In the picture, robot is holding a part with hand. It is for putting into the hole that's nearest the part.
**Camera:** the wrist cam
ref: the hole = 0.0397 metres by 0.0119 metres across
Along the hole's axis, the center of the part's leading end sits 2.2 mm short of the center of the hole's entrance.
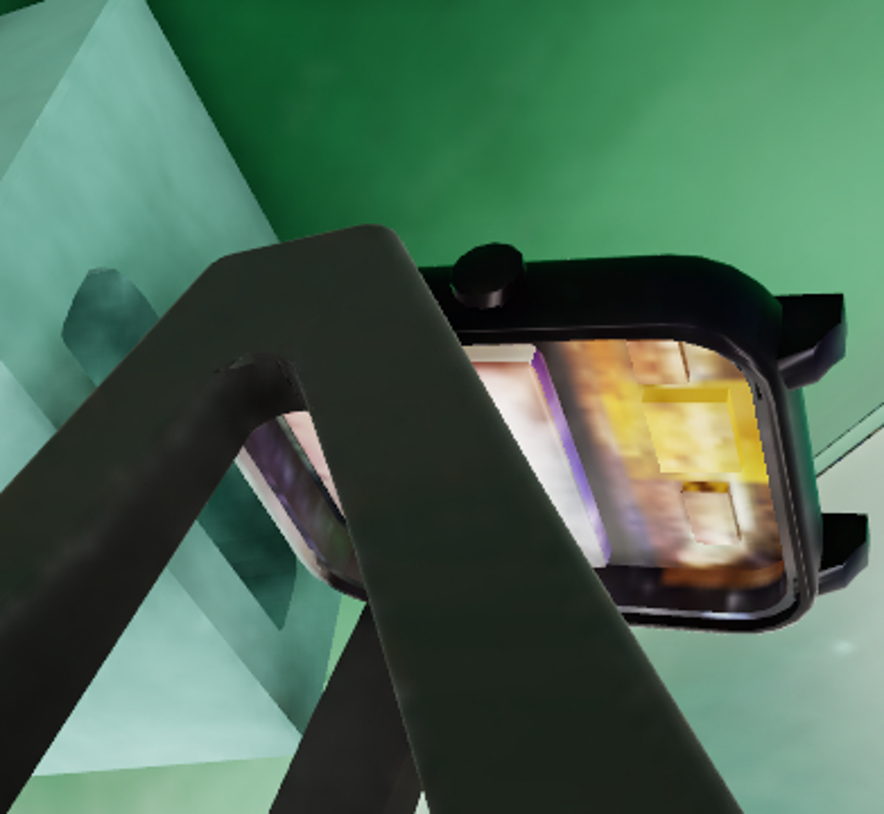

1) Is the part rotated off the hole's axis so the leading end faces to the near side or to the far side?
far side
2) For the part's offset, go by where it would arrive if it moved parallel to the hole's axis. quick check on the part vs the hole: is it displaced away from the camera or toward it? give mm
away from the camera, 2.2 mm
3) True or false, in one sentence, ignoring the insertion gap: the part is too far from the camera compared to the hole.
True, it is too far from the camera.
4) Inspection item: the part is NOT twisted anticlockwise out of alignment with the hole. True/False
False
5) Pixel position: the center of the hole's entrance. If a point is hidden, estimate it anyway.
[200, 450]
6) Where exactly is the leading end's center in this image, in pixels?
[233, 445]
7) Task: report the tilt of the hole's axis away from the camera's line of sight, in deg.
60°
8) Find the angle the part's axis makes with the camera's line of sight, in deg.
57°
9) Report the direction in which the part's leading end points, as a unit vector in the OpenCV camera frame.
[-0.90, 0.00, 0.43]
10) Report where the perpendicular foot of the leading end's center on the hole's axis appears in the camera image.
[221, 446]
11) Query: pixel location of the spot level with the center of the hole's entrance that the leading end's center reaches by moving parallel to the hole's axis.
[212, 449]
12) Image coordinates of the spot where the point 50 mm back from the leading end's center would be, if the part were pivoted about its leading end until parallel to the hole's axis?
[820, 339]
